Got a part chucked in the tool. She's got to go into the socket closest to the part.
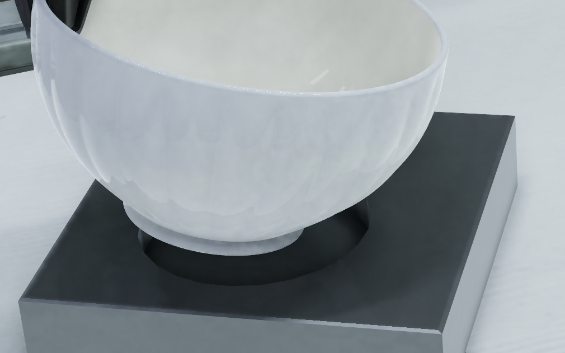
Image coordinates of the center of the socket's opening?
[254, 221]
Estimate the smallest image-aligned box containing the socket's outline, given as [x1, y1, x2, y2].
[138, 162, 370, 285]
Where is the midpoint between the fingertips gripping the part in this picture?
[42, 39]
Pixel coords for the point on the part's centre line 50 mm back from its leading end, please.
[236, 59]
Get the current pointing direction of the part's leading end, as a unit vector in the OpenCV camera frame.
[-0.14, 0.90, 0.42]
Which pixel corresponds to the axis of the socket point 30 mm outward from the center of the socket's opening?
[245, 136]
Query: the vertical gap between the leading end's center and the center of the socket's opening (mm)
10.7 mm
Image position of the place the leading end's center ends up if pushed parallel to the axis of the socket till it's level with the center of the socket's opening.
[217, 243]
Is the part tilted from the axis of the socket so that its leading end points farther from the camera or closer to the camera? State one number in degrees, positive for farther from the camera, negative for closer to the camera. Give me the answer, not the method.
-5
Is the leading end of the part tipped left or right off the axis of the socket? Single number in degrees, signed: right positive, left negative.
-13
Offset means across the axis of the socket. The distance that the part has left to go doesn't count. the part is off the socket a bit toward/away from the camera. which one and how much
toward, 10.5 mm
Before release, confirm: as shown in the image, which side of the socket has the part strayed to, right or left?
Left
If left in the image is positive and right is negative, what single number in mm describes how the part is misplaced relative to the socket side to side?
+11.8 mm
